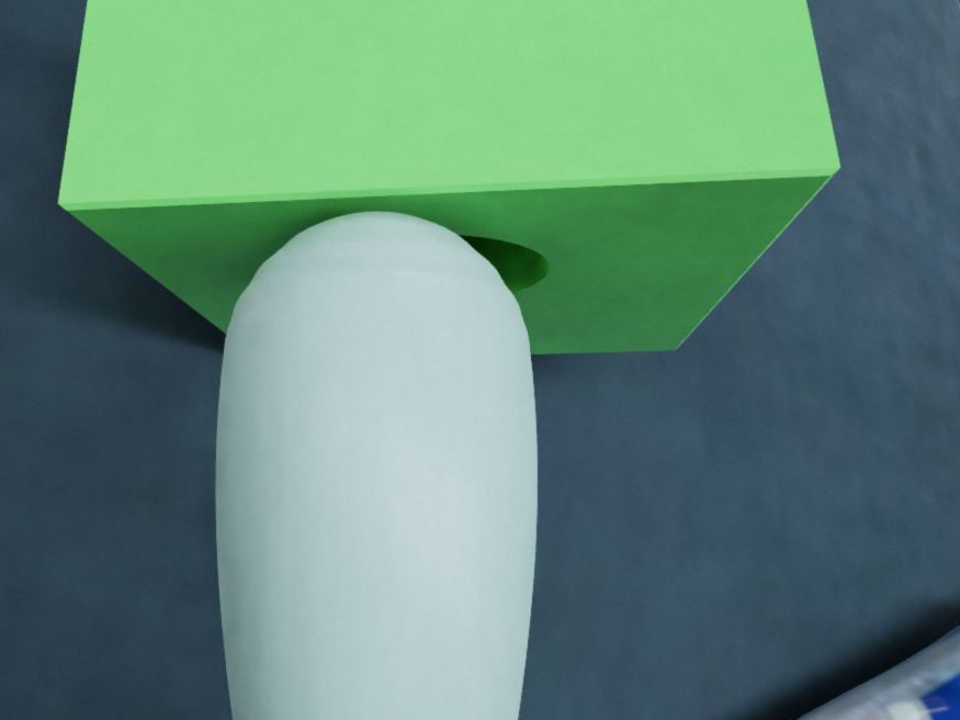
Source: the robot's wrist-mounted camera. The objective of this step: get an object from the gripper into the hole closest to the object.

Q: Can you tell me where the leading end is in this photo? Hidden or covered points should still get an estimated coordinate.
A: (378, 218)
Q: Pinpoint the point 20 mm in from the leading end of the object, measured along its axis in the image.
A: (376, 399)
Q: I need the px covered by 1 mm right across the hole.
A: 7.5
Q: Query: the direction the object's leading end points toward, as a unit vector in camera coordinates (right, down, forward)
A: [-0.01, -0.93, 0.37]
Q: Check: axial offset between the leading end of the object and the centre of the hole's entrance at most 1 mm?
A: yes
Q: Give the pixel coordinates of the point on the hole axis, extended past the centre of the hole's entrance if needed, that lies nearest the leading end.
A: (424, 273)
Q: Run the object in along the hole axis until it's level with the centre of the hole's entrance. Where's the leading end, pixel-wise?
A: (378, 218)
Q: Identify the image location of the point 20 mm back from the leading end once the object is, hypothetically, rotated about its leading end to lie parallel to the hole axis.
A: (377, 400)
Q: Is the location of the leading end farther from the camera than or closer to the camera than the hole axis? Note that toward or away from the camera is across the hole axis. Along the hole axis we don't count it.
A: closer
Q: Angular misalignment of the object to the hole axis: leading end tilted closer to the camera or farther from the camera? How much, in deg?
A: 1 degree farther
